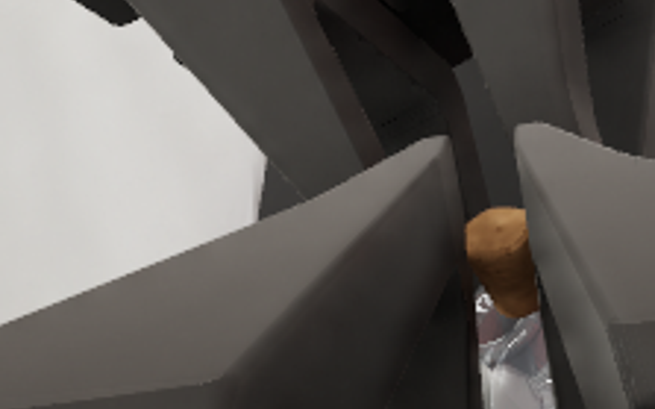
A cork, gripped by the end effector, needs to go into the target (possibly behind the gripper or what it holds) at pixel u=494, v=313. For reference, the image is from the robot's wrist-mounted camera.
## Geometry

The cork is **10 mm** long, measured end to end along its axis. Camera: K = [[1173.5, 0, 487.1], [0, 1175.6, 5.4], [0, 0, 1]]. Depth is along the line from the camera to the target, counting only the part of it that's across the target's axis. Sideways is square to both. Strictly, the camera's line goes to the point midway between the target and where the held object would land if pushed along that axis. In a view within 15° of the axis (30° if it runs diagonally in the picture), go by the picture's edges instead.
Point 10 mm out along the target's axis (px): (443, 251)
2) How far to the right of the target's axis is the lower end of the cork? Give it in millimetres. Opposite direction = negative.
2.9
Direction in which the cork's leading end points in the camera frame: [0.31, 0.84, 0.45]
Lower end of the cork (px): (524, 303)
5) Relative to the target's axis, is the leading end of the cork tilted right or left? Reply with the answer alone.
Left
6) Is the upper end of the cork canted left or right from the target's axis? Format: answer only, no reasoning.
Right
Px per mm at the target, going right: 9.9
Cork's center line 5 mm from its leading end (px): (509, 266)
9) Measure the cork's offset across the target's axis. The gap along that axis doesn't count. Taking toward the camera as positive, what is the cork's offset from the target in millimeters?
3.3 mm
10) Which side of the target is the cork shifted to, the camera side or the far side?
The camera side, 3.3 mm.
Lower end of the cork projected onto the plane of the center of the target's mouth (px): (529, 310)
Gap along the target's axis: 1.1 mm
